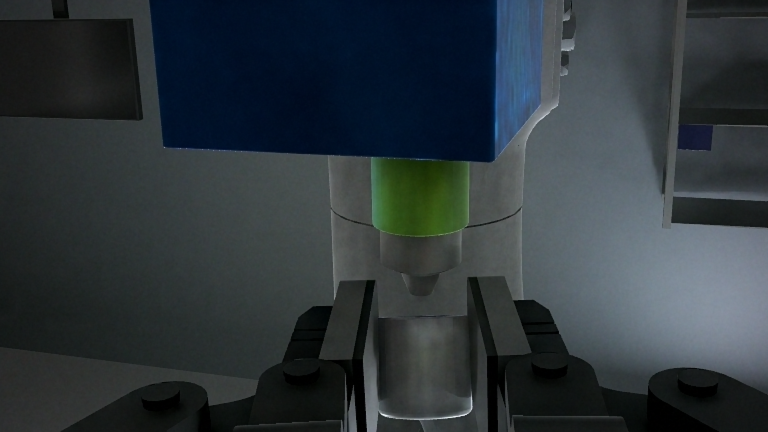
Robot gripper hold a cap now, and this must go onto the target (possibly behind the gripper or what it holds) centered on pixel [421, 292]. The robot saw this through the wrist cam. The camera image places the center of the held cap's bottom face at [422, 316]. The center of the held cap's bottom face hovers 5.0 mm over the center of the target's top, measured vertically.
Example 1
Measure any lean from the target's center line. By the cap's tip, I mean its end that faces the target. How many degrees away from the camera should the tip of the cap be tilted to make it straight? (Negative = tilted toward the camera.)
-22°
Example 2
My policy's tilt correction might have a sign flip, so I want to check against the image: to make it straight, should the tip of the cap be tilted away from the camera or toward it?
The tip should be tilted toward the camera.
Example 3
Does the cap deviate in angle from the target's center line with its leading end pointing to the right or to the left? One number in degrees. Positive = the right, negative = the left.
-1
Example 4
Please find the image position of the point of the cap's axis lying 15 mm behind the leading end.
[424, 395]
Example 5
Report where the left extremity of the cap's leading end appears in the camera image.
[375, 317]
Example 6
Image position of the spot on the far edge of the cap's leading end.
[422, 315]
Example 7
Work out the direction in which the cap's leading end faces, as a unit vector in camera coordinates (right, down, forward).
[-0.03, -0.99, 0.10]
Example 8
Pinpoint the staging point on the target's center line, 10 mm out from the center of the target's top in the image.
[421, 340]
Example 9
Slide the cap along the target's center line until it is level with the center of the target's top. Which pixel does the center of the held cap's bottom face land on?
[422, 291]
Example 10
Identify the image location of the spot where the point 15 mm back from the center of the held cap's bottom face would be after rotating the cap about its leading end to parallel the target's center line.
[423, 387]
